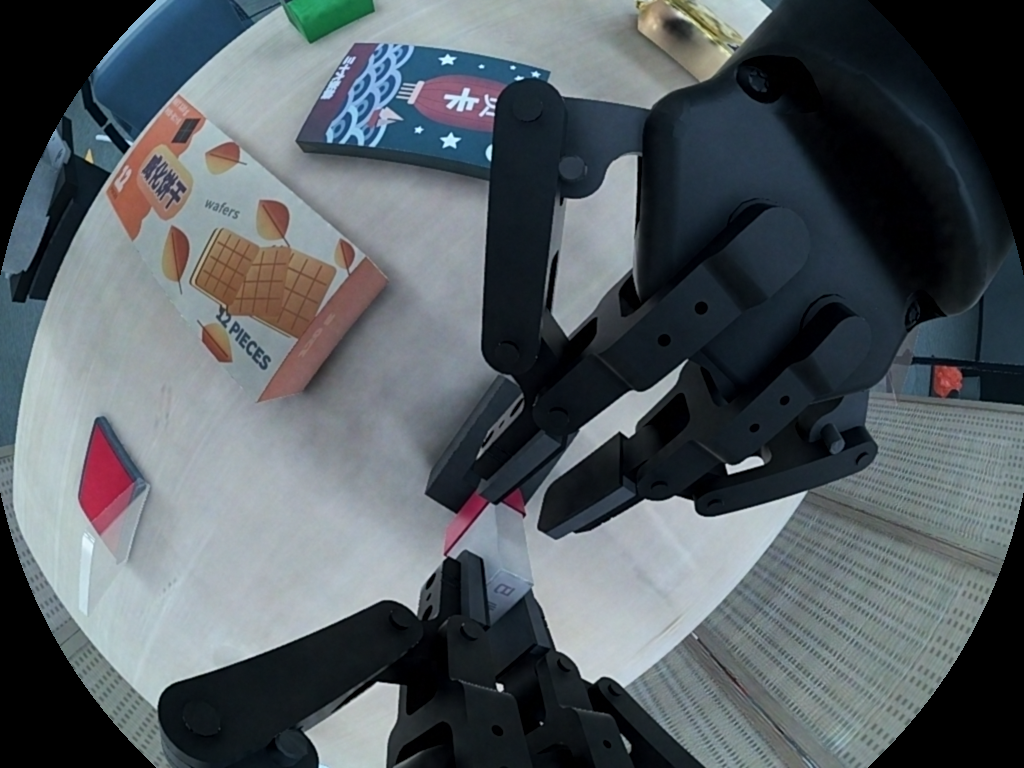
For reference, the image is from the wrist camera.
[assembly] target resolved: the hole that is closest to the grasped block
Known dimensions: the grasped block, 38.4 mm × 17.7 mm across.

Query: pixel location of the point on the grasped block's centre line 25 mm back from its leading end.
(483, 540)
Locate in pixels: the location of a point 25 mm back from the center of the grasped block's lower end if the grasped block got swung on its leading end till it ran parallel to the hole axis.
(485, 534)
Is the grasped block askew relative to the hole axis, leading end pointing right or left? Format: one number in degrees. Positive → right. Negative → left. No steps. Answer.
3
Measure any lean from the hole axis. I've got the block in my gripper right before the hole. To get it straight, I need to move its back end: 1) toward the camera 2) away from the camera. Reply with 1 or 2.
1
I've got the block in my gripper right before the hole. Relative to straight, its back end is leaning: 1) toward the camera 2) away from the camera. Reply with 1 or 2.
2
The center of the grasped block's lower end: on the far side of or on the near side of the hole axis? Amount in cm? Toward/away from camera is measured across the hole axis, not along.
2.26 cm to the far side
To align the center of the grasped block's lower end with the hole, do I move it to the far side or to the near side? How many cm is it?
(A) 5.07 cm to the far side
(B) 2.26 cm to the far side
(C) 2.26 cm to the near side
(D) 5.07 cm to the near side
C
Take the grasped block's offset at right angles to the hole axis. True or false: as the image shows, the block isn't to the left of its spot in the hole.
False
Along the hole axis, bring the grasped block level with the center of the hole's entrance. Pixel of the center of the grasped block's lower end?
(481, 506)
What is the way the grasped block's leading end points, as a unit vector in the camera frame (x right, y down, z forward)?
[-0.10, -0.18, 0.98]
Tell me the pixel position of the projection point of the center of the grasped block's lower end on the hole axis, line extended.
(505, 459)
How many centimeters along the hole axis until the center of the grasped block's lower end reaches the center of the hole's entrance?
0.51 cm
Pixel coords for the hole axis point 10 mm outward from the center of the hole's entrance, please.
(506, 462)
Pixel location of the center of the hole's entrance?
(504, 456)
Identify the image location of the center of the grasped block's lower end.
(482, 510)
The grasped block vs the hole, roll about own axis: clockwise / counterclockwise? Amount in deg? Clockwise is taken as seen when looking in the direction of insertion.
0°
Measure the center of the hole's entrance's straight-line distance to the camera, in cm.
17.4 cm
